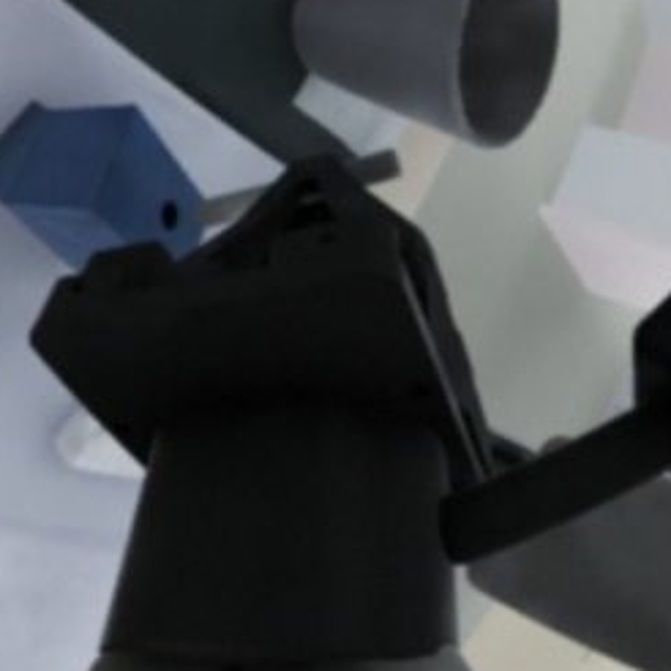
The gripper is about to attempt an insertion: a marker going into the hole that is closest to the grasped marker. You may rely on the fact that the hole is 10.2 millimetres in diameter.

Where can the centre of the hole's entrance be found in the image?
[169, 215]

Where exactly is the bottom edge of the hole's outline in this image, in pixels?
[169, 230]

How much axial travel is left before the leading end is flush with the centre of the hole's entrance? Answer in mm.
9.8 mm

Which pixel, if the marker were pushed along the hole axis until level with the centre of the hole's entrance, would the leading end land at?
[174, 214]

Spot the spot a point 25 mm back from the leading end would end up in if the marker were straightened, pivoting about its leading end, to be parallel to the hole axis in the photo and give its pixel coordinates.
[272, 215]

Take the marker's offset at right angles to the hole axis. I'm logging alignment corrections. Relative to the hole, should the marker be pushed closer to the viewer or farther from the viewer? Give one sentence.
It should be pushed closer to the viewer.

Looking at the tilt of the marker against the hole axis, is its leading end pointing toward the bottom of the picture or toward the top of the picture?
down

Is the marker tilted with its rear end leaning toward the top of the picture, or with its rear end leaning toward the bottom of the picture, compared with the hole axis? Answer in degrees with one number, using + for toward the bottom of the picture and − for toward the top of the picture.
-13

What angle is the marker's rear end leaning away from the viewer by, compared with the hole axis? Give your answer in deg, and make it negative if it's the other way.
+5

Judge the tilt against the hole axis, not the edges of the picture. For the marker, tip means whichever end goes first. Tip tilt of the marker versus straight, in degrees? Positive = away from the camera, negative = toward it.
-5°
